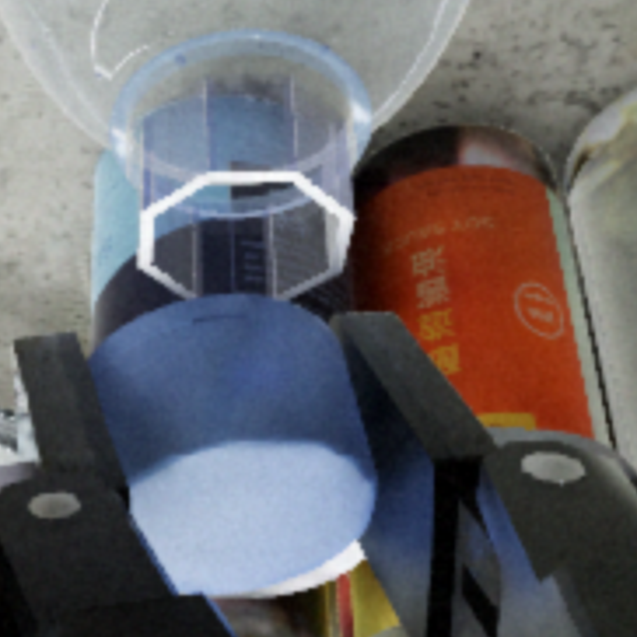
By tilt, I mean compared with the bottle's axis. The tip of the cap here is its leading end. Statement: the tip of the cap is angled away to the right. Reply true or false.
false
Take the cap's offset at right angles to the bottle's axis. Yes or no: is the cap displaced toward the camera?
No
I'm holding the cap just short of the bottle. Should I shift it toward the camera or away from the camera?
I should shift it toward the camera.
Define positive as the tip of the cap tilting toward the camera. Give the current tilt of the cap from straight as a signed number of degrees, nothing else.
-4
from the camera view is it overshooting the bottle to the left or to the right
to the left
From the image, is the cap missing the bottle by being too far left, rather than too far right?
Yes
